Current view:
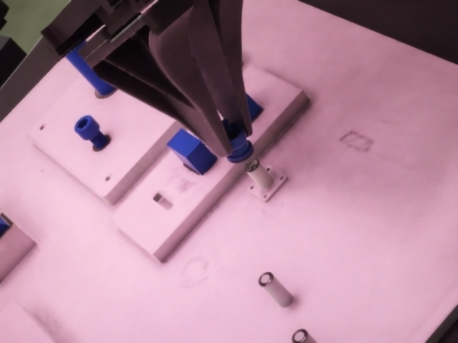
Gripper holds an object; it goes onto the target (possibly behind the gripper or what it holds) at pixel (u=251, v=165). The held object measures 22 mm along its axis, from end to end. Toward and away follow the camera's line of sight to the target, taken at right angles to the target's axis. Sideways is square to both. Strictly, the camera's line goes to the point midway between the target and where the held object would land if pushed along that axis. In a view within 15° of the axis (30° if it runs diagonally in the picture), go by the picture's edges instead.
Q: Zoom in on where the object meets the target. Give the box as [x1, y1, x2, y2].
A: [180, 100, 280, 200]
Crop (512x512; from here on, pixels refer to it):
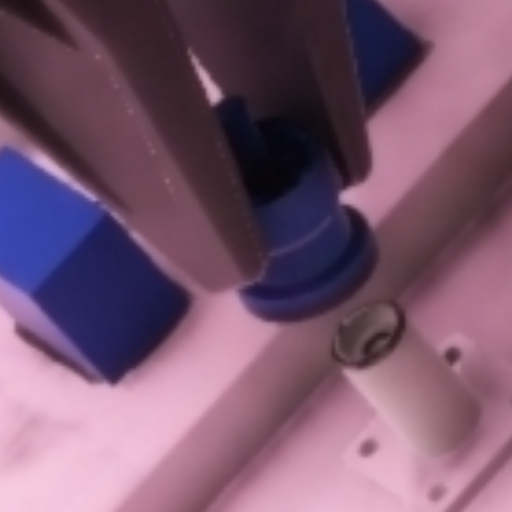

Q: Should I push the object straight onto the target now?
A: Not yet. Swing the object's rear end 11° left, pivoting on its leading end. Then slide it straight on.

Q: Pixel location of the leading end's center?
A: [311, 274]

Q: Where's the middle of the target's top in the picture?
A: [365, 332]

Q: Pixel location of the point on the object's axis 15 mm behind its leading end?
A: [254, 161]

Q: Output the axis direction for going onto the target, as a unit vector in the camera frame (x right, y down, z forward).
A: [0.52, 0.59, 0.62]

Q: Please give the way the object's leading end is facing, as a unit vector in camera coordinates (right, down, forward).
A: [0.36, 0.71, 0.61]

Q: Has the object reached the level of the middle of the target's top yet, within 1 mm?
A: no

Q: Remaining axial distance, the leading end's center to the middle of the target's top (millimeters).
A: 9.7 mm

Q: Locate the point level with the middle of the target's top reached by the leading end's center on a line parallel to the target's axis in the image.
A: [362, 333]
